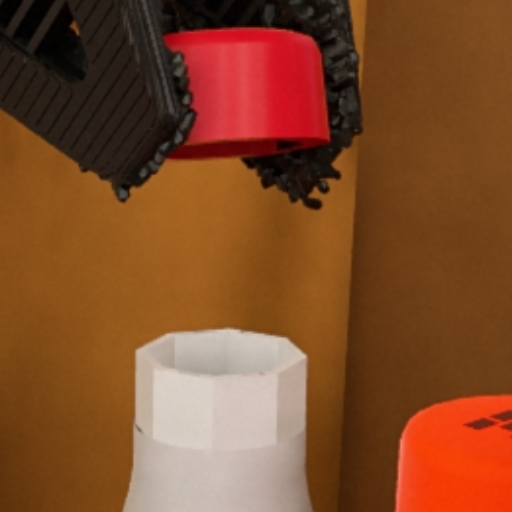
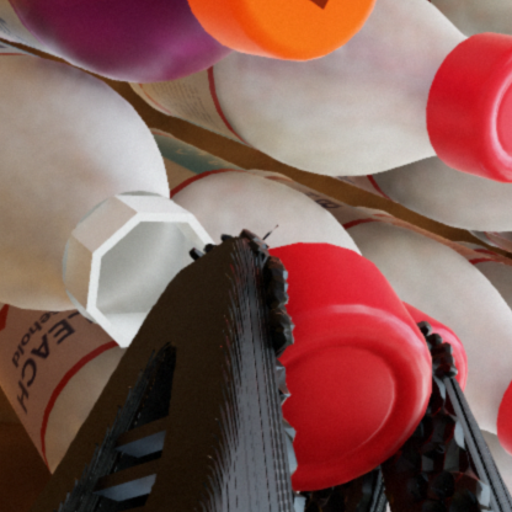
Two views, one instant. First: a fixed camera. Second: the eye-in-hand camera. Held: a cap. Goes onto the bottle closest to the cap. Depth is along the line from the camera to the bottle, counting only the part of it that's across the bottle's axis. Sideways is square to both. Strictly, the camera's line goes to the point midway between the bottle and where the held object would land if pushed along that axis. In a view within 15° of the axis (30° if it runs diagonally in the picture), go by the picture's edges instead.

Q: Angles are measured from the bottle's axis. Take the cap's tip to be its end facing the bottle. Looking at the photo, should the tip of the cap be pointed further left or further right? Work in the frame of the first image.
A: It should be pointed further left.
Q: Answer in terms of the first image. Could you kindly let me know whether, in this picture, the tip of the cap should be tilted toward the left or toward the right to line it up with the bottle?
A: The tip should be tilted toward the left.
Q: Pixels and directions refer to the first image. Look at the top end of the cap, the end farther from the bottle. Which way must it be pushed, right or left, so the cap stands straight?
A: Right
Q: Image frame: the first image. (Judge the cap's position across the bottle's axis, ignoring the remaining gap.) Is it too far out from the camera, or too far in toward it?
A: Too far in toward the camera, 6.3 mm.
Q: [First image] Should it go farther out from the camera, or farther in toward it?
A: Farther out from the camera, 6.3 mm.
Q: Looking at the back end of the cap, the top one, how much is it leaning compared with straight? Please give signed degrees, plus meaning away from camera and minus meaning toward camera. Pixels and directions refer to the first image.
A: +18°
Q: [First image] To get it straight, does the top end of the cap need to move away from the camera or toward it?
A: Toward
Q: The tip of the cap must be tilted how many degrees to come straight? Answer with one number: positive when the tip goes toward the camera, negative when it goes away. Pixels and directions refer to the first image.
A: -18°
